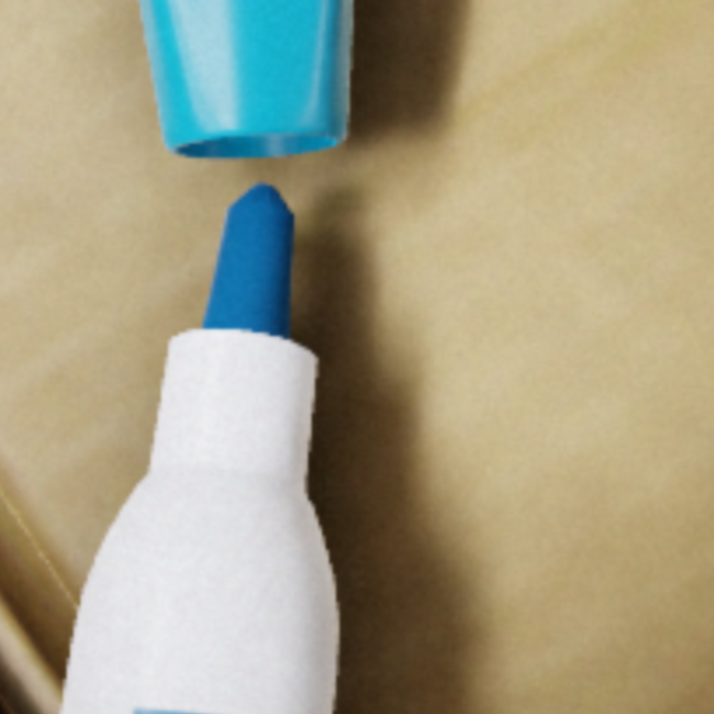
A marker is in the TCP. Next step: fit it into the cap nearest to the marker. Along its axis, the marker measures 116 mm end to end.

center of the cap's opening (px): (256, 146)
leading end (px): (264, 187)
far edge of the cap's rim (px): (257, 156)
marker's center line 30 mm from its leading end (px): (210, 614)
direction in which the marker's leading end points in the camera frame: [0.11, -0.96, 0.26]
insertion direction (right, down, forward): [-0.06, -1.00, 0.00]
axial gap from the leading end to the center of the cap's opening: 2 mm
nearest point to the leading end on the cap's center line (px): (258, 183)
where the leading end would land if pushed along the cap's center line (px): (262, 151)
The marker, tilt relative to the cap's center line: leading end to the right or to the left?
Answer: right
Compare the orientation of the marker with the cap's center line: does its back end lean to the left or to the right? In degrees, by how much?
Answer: left, 10.3 degrees
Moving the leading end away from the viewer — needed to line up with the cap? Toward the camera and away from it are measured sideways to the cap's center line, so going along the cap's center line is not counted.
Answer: no
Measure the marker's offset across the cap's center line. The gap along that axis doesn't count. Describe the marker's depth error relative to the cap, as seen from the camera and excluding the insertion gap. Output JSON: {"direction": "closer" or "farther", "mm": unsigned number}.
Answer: {"direction": "farther", "mm": 3}
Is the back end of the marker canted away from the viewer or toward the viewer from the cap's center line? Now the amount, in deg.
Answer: toward, 14.8 degrees
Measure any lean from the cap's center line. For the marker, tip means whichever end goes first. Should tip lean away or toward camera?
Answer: toward
